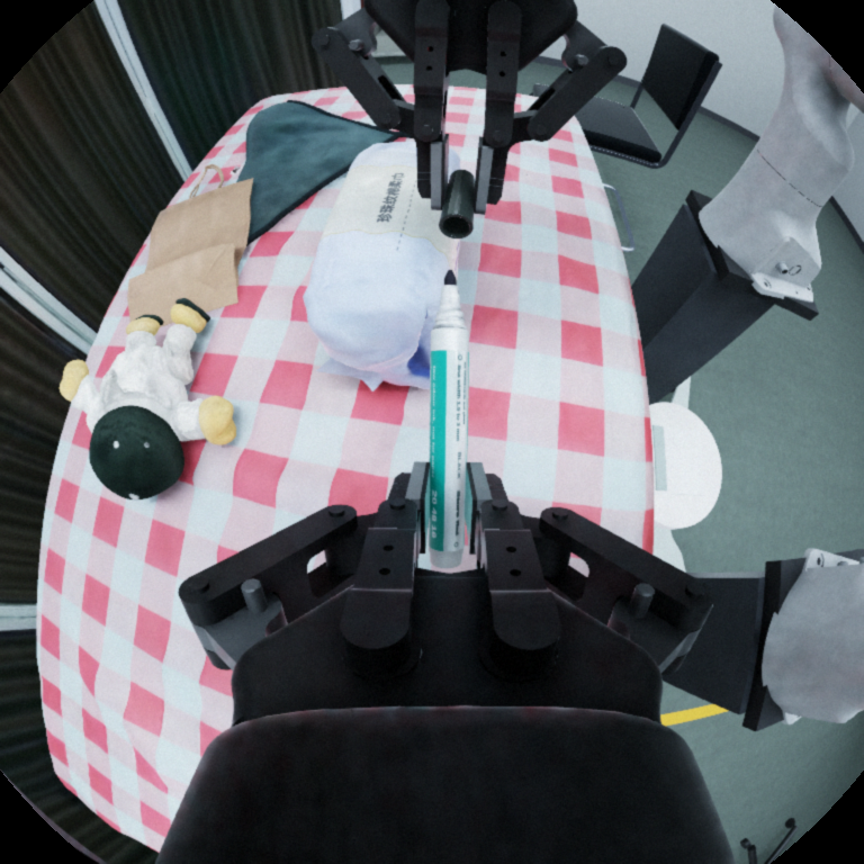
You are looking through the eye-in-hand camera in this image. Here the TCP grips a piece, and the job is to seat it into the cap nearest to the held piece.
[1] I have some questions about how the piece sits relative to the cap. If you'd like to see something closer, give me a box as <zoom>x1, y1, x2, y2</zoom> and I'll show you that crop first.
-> <zoom>380, 170, 540, 330</zoom>
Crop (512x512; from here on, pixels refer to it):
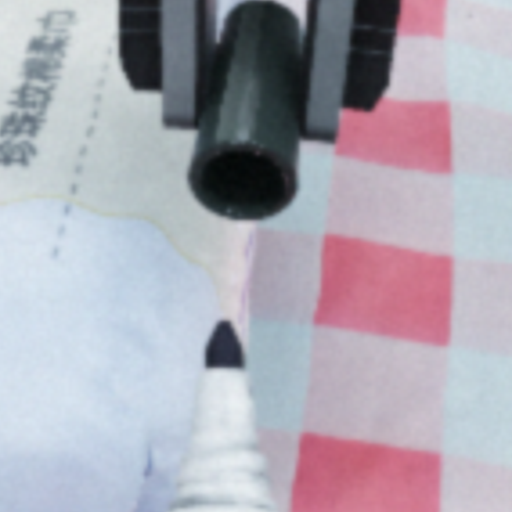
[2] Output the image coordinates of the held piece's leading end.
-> [224, 321]
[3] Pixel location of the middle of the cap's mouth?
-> [242, 183]
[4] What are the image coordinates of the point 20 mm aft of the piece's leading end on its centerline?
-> [223, 466]
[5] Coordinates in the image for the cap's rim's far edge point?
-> [238, 213]
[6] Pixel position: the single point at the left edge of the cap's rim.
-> [199, 178]
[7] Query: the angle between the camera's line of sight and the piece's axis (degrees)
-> 71 degrees
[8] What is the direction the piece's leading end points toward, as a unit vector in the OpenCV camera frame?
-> [0.01, -0.99, -0.10]
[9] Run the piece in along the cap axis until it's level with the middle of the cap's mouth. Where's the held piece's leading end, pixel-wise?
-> [242, 174]
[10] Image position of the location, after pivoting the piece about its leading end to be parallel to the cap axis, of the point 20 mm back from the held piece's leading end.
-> [209, 439]
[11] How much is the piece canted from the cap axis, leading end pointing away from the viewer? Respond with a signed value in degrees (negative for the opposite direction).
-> -24
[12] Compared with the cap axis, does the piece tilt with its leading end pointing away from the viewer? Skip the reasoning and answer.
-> No
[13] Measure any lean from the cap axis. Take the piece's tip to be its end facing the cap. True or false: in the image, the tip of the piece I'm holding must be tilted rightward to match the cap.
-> True
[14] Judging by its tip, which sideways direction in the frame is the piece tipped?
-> Left
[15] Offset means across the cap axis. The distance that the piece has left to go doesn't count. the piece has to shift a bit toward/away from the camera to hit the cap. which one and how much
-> away, 1.8 mm
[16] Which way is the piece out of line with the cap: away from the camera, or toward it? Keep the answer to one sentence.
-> It is out of line toward the camera.
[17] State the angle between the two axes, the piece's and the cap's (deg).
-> 24 degrees
